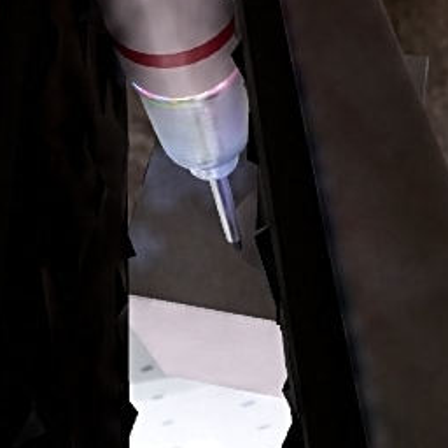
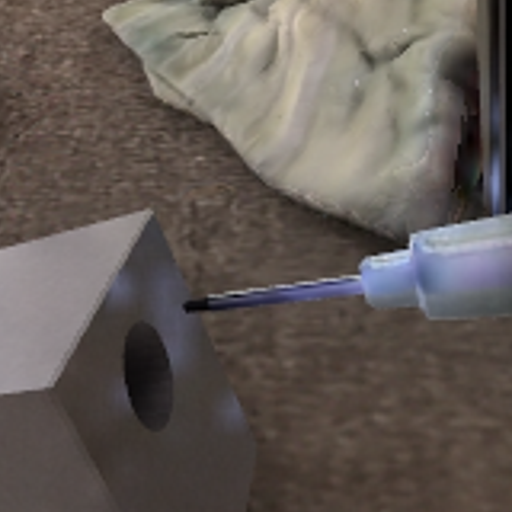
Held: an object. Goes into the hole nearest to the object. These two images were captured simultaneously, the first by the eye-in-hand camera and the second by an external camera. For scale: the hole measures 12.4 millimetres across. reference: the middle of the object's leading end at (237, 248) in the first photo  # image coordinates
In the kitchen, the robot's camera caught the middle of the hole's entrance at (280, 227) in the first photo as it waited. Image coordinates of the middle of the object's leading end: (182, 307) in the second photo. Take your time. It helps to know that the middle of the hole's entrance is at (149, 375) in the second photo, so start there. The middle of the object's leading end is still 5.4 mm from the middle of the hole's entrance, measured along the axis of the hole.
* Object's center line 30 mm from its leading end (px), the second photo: (488, 268)
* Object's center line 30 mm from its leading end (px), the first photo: (195, 95)
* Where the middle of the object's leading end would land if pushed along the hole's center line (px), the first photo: (241, 264)
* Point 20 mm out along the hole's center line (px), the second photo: (329, 351)
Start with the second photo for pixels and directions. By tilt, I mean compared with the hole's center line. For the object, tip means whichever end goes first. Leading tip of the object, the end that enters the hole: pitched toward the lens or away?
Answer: Toward the lens
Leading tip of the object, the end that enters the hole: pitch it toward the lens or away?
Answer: Away
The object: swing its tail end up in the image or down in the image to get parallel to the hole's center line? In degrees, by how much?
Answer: Up, 3°
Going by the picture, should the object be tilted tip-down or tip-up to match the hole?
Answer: tip-down
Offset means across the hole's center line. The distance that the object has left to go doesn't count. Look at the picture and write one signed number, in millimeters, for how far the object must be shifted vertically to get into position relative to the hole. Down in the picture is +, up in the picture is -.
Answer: +7 mm
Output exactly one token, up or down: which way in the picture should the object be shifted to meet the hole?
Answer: down
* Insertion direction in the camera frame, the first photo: [0.05, 0.54, 0.84]
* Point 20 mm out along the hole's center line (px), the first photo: (273, 155)
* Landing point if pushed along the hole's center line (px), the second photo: (140, 315)
